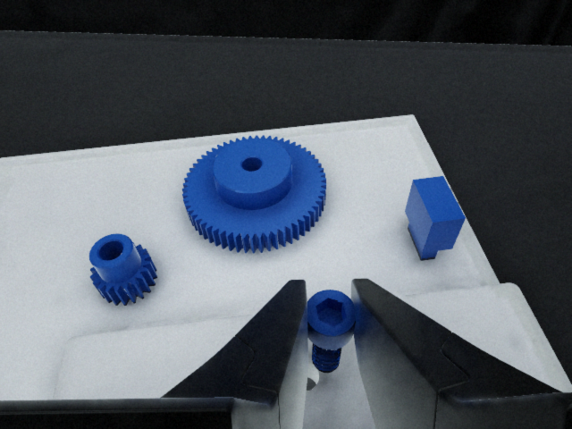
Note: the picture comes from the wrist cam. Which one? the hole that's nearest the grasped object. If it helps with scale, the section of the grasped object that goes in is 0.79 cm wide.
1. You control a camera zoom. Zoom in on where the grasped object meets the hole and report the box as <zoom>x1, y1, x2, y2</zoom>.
<zoom>260, 290, 390, 420</zoom>
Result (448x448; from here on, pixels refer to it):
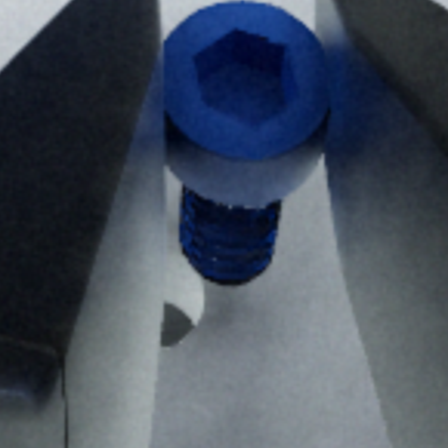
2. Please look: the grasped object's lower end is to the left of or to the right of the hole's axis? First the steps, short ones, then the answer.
Lower end at (227, 238), hole at (150, 294)
Gap along the axis ≈ 8.0 mm
Pushed straight in, it lands at (224, 274)
Its miss has a component of 72.9 px to the right
Scale that way ≈ 11.62 px/mm
Offset = 72.9 / 11.62 = 6.3 mm
=> right
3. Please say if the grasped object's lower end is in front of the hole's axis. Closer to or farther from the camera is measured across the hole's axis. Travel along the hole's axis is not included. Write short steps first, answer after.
Lower end at (227, 238), hole at (150, 294)
Gap along the axis ≈ 8.0 mm
Pushed straight in, it lands at (224, 274)
Its miss has a component of 24.0 px away from the viewer
Scale that way ≈ 11.49 px/mm
Offset = 24.0 / 11.49 = 2.1 mm
=> no
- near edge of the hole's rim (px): (148, 348)
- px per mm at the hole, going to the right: 11.6
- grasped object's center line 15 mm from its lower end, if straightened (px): (233, 160)
